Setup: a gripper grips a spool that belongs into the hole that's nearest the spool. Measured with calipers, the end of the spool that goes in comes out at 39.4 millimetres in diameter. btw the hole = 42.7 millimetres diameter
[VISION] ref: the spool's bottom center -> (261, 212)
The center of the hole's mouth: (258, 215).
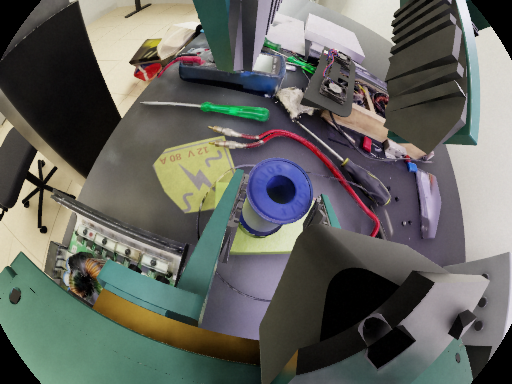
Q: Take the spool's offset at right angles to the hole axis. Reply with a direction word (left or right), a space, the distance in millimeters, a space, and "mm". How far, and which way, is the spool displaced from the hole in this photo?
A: left 1.7 mm

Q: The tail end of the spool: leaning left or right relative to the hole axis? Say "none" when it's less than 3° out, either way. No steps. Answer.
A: none

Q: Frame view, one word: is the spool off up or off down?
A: down

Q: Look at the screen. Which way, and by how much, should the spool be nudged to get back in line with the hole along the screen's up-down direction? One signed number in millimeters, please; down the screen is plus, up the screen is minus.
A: -2.9 mm

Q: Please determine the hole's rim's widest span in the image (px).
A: 47

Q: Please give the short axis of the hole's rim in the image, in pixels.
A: 44

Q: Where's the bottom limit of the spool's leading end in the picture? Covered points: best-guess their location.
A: (261, 236)

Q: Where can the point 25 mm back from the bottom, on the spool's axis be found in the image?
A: (269, 203)

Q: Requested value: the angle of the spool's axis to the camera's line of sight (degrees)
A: 18

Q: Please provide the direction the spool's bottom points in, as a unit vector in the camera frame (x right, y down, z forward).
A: [-0.18, 0.33, 0.93]

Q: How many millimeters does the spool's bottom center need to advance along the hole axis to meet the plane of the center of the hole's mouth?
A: Hard to tell from this far: roughly 8 to 27 mm. A closer look would help.

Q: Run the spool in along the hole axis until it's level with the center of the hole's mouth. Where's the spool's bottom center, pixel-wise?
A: (256, 218)

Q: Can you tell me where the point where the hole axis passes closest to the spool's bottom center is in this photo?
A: (263, 208)
